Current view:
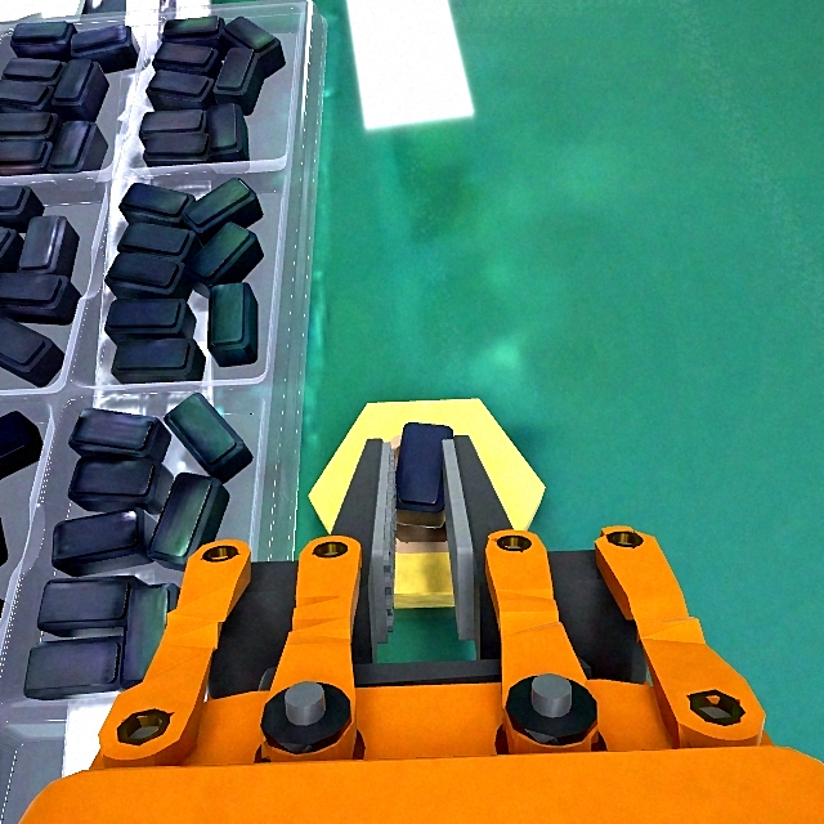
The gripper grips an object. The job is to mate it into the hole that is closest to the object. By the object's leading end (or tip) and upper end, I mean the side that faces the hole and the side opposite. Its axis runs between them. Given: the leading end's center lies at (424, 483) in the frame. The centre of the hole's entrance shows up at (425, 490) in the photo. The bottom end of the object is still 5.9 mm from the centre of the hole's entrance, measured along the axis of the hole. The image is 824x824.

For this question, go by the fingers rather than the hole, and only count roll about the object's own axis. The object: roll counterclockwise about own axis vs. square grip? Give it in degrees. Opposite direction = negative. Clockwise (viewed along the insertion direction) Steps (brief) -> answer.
Across its leading end, its midline runs from (399, 480) to (449, 485)
Square in the fingers, that would run from (398, 484) to (449, 482)
So it's rolled about 9° clockwise
Final answer: -9
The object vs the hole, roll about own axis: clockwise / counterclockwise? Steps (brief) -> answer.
Across its leading end, its midline runs from (399, 480) to (449, 485)
Matched to the hole, that would run from (398, 483) to (449, 482)
So it's rolled about 9° clockwise
Final answer: Clockwise
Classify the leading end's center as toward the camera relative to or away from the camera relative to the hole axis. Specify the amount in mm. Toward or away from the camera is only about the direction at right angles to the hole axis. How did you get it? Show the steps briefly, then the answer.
Leading end at (424, 483), hole at (425, 490)
Gap along the axis ≈ 5.9 mm
Pushed straight in, it lands at (424, 490)
Its miss has a component of 0.5 px away from the camera
Scale that way ≈ 3.2 px/mm
Offset = 0.5 / 3.2 = 0.2 mm
Final answer: 0.2 mm away
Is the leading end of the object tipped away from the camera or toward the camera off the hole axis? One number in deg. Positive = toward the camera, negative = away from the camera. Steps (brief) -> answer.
Leading end at (424, 483)
10 mm back along its center line: (423, 467)
If it were straight, that would be at (422, 469)
The difference has a component of 2.6 px away from the camera
At about 3.37 px/mm, that's 2.6 / 3.37 = 0.8 mm
Its upper end leans asin(0.8 / 10) = 5° that way, so its leading end points toward the camera
Final answer: +5
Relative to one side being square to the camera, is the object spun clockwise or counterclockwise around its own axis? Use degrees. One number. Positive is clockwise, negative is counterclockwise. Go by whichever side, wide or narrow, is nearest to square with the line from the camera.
+10
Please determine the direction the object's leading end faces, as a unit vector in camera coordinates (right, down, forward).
[0.04, 0.52, 0.85]
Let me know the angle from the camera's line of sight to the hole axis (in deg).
21
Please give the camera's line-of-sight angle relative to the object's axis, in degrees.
26
